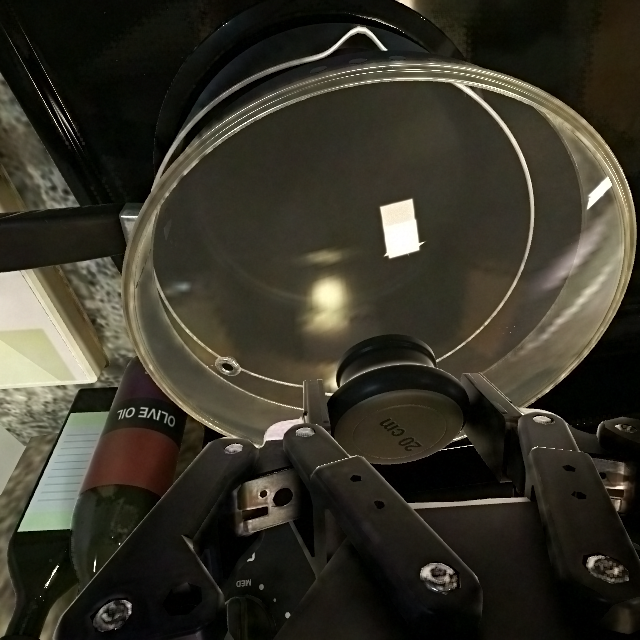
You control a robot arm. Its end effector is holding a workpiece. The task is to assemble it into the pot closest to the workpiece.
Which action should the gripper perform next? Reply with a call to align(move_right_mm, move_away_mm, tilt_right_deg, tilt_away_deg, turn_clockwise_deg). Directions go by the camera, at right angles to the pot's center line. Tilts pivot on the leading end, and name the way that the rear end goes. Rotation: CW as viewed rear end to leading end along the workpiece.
align(-10.7, 9.1, 0, -2, 0)

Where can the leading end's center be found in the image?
(366, 287)

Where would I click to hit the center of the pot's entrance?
(341, 266)

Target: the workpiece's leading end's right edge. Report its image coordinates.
(580, 246)

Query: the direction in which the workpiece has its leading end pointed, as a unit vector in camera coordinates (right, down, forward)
[-0.06, -0.68, 0.73]

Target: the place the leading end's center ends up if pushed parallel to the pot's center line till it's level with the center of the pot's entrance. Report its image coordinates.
(358, 248)

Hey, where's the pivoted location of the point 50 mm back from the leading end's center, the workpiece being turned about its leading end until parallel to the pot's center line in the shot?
(383, 364)
